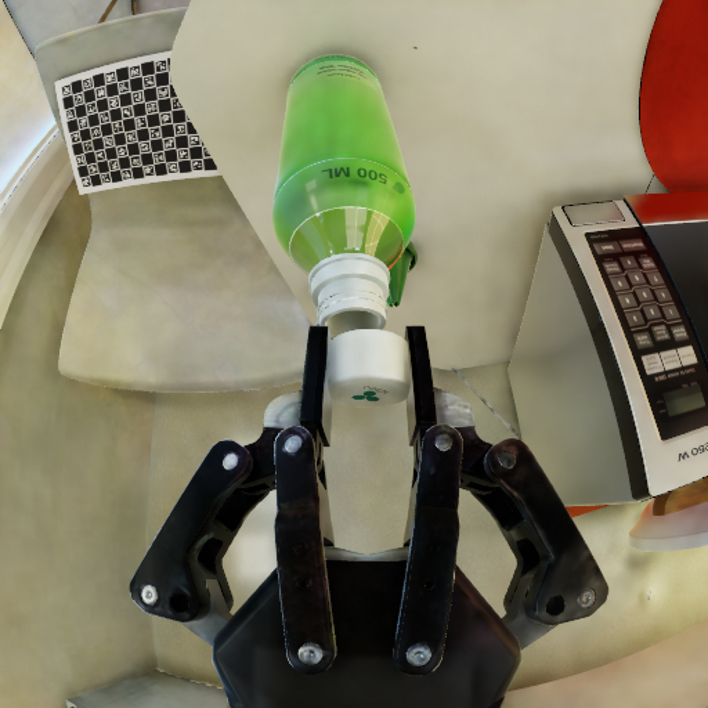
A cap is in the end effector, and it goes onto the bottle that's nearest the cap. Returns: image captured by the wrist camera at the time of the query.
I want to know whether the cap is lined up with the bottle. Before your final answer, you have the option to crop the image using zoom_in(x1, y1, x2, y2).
zoom_in(260, 250, 420, 410)
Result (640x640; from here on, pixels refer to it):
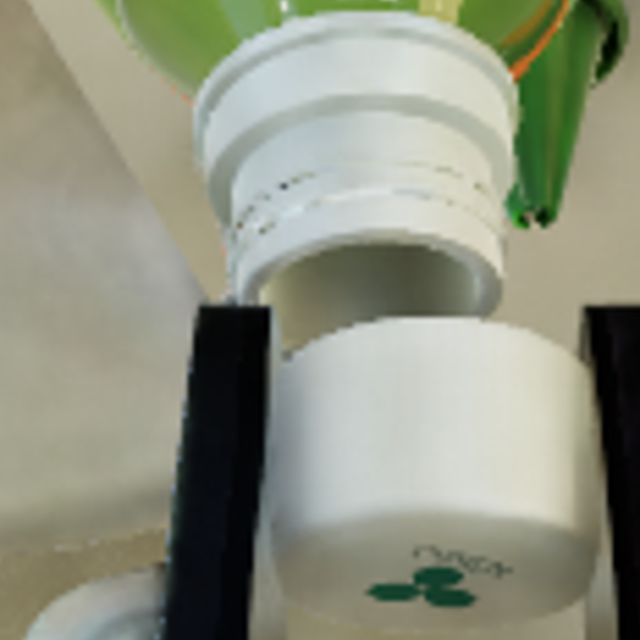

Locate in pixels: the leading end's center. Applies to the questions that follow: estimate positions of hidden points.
[433, 398]

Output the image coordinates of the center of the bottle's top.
[370, 303]

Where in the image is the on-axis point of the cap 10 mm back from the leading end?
[433, 500]

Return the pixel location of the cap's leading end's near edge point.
[429, 308]

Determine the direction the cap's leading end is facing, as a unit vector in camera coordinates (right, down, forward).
[0.02, -0.88, 0.47]

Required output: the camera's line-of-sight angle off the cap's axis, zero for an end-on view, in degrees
61

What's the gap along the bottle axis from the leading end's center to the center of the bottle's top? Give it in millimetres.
10.1 mm

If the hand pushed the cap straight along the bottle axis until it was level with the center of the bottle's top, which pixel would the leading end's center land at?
[424, 300]

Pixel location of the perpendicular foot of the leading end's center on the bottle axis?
[378, 402]

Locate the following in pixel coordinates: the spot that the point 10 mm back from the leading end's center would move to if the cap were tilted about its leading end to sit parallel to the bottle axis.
[443, 502]

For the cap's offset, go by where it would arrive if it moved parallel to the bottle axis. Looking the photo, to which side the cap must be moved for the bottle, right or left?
Left

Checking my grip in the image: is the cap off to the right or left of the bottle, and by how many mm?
Right, 5.0 mm

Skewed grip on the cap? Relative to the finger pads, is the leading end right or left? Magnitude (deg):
0°

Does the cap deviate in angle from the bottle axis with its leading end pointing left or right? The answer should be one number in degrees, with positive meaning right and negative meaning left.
5

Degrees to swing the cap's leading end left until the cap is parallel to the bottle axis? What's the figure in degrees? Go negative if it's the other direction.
5

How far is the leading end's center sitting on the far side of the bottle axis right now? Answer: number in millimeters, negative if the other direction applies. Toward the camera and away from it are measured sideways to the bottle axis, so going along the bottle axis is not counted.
0.3

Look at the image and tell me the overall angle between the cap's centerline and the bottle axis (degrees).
6
